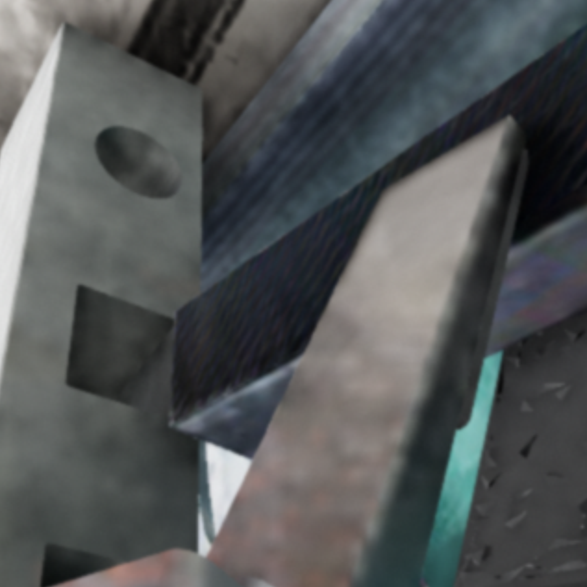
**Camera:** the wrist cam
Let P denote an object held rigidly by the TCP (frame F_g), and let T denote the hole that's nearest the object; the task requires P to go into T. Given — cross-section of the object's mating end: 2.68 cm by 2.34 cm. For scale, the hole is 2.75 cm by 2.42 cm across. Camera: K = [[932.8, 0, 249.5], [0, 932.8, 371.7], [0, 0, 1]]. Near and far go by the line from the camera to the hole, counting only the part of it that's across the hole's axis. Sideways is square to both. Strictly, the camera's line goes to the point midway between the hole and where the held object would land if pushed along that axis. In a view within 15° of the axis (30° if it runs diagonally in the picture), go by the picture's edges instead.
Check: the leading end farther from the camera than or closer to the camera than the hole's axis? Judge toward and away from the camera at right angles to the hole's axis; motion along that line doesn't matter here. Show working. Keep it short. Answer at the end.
Leading end at (211, 386), hole at (125, 350)
Gap along the axis ≈ 11.2 mm
Pushed straight in, it lands at (185, 415)
Its miss has a component of 11.5 px closer to the camera
Scale that way ≈ 3.43 px/mm
Offset = 11.5 / 3.43 = 3.4 mm
=> Closer

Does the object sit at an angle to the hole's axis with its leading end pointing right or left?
Left

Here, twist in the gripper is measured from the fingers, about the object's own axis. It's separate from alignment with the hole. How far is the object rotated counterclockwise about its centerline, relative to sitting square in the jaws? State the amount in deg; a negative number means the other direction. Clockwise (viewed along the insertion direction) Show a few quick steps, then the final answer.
Across its leading end, its midline runs from (210, 446) to (213, 330)
Square in the fingers, that would run from (191, 434) to (230, 342)
So it's rolled about 21° counterclockwise
=> 21
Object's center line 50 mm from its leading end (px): (409, 276)
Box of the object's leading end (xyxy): [166, 310, 250, 462]
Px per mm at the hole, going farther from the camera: 3.4
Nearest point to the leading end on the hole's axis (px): (149, 319)
